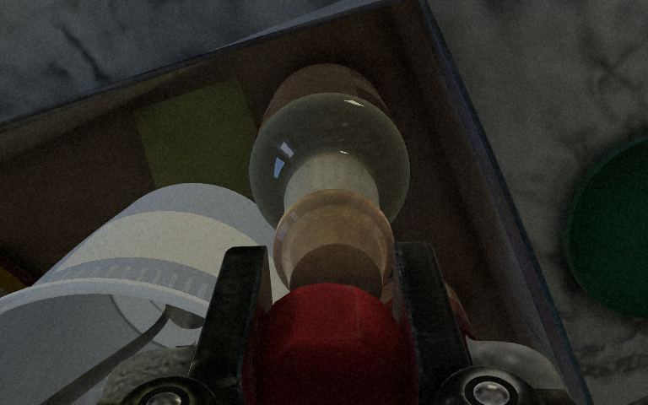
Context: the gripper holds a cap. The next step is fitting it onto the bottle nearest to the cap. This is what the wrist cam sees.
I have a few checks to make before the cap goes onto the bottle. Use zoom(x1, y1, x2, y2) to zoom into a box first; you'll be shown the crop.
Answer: zoom(180, 155, 430, 405)
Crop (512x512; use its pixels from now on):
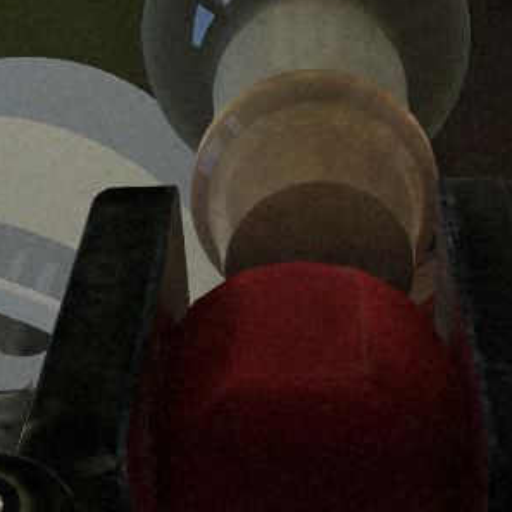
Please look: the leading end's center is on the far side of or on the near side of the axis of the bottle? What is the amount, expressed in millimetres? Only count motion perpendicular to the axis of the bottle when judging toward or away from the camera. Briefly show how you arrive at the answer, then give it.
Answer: Leading end at [305, 387], bottle at [319, 270]
Gap along the axis ≈ 17.3 mm
Pushed straight on, it lands at [302, 296]
Its miss has a component of 25.4 px to the far side
Scale that way ≈ 9.97 px/mm
Offset = 25.4 / 9.97 = 2.5 mm
Final answer: far side, 2.5 mm
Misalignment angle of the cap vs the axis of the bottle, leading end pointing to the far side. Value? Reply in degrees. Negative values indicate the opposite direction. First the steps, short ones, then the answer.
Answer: If it were straight, the cap would be seen about 28° from end-on
It's seen about 36° from end-on
Its rear end leans 36 - 28 = 8° to the far side, so its leading end points to the near side
Final answer: -8
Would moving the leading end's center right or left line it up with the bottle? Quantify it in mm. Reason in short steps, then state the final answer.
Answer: Leading end at [305, 387], bottle at [319, 270]
Gap along the axis ≈ 17.3 mm
Pushed straight on, it lands at [302, 296]
Its miss has a component of 18.2 px left
Scale that way ≈ 10.8 px/mm
Offset = 18.2 / 10.8 = 1.7 mm
Final answer: right, 1.7 mm
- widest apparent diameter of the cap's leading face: 293 px
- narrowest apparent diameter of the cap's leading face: 243 px
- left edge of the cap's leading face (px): [157, 392]
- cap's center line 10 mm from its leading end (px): [305, 468]
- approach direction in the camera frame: [-0.01, -0.29, 0.96]
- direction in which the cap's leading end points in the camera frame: [0.00, -0.41, 0.91]
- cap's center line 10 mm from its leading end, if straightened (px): [307, 452]
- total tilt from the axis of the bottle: 8 degrees
